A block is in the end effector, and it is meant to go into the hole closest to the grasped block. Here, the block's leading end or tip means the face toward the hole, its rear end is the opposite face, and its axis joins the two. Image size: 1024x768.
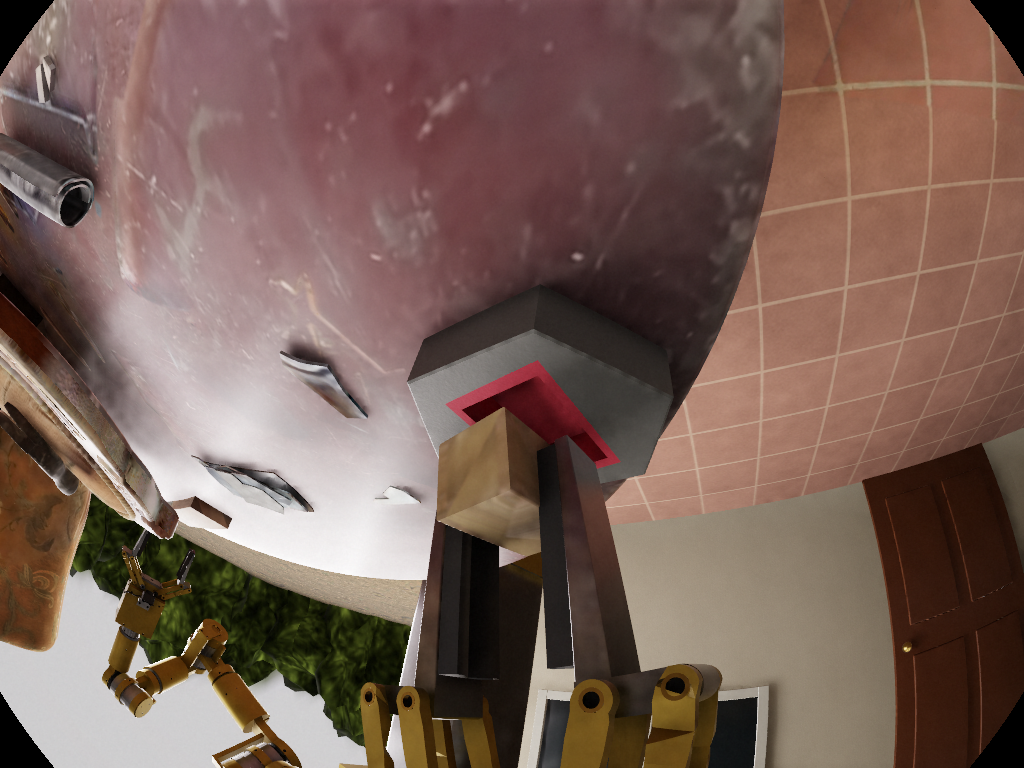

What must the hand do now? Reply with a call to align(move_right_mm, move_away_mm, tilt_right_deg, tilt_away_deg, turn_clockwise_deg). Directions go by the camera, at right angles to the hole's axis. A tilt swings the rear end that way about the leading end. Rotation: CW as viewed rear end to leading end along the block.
align(8.1, 3.5, -11, 1, 0)
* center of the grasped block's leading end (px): x=513, y=457
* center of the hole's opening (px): x=538, y=435
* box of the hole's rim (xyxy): [464, 375, 605, 477]
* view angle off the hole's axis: 56.6 deg
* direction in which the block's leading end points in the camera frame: [-0.06, -0.75, 0.66]
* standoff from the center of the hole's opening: 13.3 mm
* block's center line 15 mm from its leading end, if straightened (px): x=507, y=494
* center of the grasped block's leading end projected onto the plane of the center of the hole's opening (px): x=518, y=427
